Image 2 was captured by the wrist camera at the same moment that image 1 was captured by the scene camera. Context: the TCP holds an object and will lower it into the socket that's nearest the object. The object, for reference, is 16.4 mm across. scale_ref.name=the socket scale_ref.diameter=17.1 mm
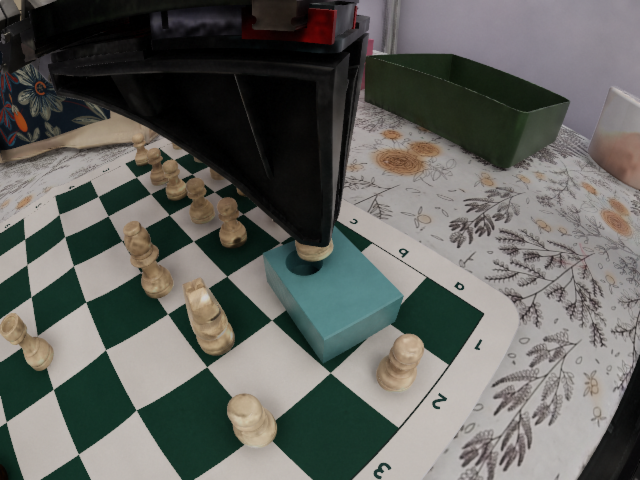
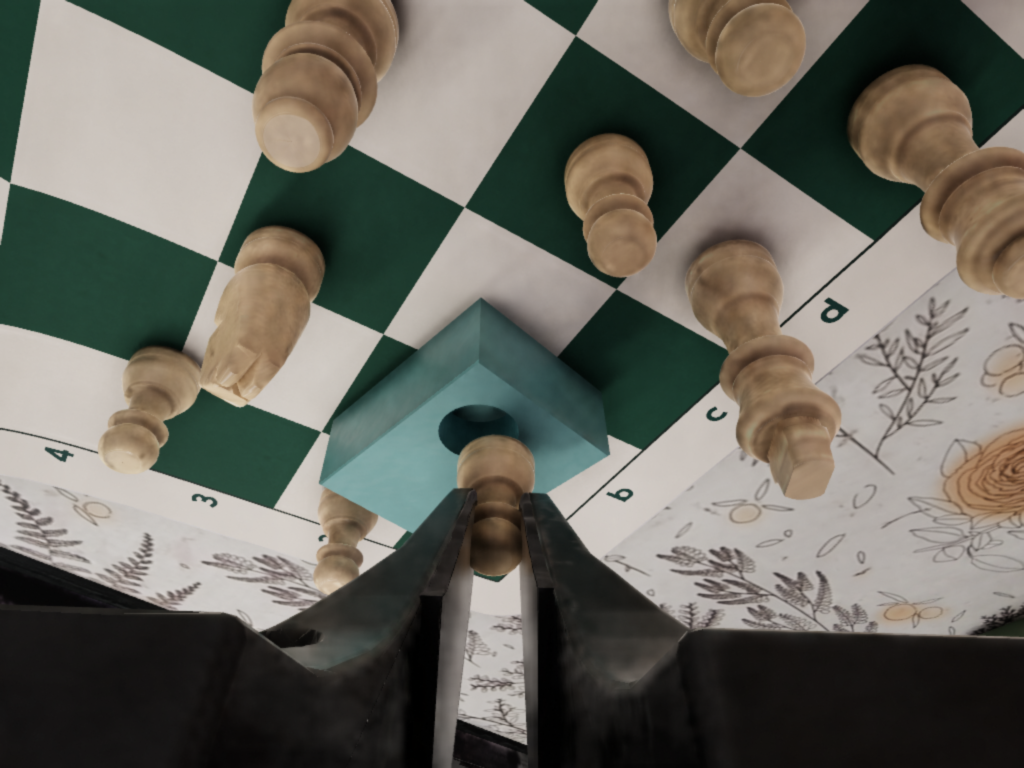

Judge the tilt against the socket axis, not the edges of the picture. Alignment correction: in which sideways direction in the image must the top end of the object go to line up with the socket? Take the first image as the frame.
Right
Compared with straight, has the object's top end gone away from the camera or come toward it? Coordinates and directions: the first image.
Away
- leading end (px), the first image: (315, 249)
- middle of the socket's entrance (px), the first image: (304, 261)
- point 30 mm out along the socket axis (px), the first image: (302, 208)
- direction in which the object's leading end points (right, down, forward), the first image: [0.16, 0.74, 0.65]
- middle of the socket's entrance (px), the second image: (478, 432)
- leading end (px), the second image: (496, 464)
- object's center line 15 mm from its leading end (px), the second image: (494, 513)
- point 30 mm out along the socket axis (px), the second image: (474, 553)
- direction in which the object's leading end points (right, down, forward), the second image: [0.00, -0.55, 0.84]
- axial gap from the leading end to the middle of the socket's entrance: 5 mm
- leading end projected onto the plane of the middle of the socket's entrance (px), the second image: (496, 445)
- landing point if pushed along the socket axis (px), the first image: (315, 257)
